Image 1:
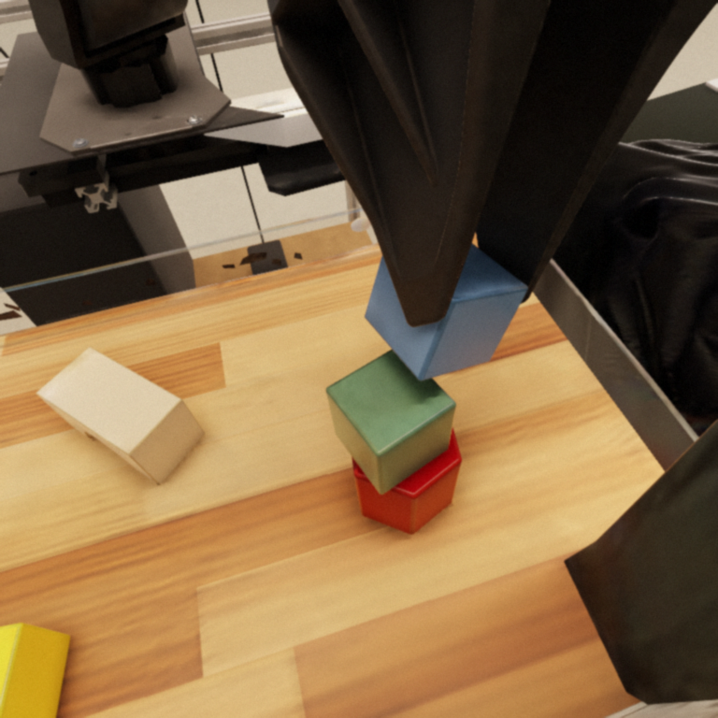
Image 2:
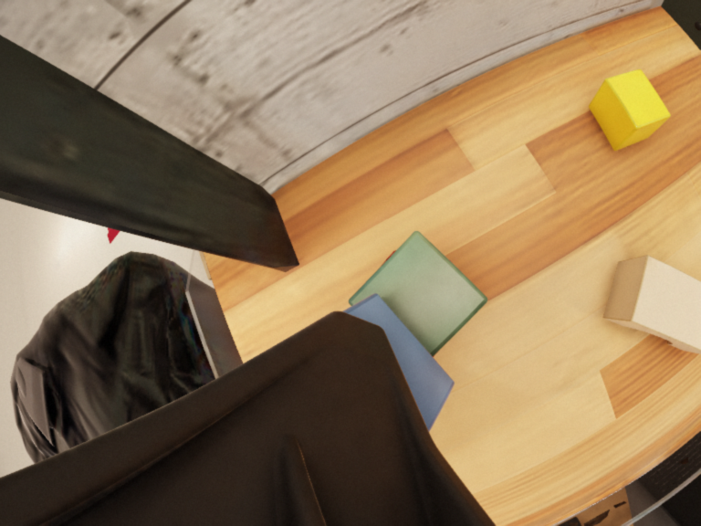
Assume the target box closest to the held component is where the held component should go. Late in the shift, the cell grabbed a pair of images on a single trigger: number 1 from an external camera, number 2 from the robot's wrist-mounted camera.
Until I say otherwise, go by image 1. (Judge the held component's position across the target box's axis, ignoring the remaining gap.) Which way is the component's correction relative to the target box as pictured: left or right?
Left

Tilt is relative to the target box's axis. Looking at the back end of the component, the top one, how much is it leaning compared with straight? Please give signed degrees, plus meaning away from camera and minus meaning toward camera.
+14°

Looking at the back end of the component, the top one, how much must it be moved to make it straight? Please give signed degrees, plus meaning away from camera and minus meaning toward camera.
-14°

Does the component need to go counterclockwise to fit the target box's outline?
Yes

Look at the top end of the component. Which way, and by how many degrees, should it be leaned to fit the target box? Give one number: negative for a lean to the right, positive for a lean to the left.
+15°

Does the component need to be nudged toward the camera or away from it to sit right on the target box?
Toward it
